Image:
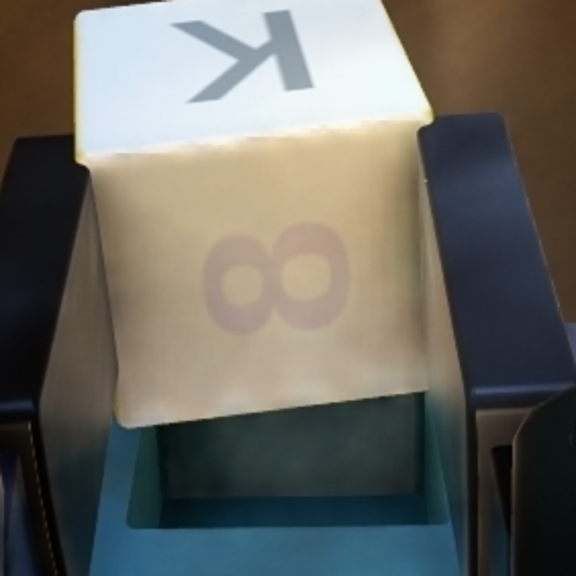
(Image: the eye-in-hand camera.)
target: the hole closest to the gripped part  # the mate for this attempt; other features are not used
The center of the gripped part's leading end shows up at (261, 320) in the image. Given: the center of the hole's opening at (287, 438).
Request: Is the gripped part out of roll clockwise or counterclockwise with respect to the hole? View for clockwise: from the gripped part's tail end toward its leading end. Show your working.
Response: Across its leading end, its midline runs from (113, 339) to (409, 302)
Matched to the hole, that would run from (113, 328) to (411, 313)
So it's rolled about 7° counterclockwise
=> Counterclockwise

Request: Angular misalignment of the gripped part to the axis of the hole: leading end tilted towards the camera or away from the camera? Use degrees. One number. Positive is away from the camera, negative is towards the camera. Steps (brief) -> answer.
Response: Leading end at (261, 320)
20 mm back along its center line: (245, 145)
If it were straight, that would be at (252, 131)
The difference has a component of 11.0 px towards the camera
At about 3.95 px/mm, that's 11.0 / 3.95 = 2.8 mm
Its tail end leans asin(2.8 / 20) = 8° that way, so its leading end points away from the camera
=> 8

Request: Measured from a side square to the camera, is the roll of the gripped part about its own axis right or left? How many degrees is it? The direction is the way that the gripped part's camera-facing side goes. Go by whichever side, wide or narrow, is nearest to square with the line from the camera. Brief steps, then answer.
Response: Across its leading end, its midline runs from (113, 339) to (409, 302)
Square to the camera, that would run from (113, 333) to (410, 308)
So it's rolled about 4° right
=> Right, 4°

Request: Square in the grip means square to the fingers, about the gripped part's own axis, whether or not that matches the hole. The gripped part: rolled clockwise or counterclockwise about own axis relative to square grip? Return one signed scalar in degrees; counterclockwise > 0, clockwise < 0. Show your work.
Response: Across its leading end, its midline runs from (113, 339) to (409, 302)
Square in the fingers, that would run from (113, 328) to (411, 313)
So it's rolled about 7° counterclockwise
=> 7

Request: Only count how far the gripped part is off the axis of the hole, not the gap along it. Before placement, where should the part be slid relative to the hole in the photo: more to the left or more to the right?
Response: It should be slid more to the right.

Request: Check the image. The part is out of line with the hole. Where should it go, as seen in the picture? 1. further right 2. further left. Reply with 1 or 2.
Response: 1

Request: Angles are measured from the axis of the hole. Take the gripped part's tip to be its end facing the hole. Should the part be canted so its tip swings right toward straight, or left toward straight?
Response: Left

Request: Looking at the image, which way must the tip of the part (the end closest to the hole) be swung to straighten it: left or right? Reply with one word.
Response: left
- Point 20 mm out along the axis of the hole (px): (280, 262)
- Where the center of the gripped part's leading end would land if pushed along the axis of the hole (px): (266, 439)
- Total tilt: 8°
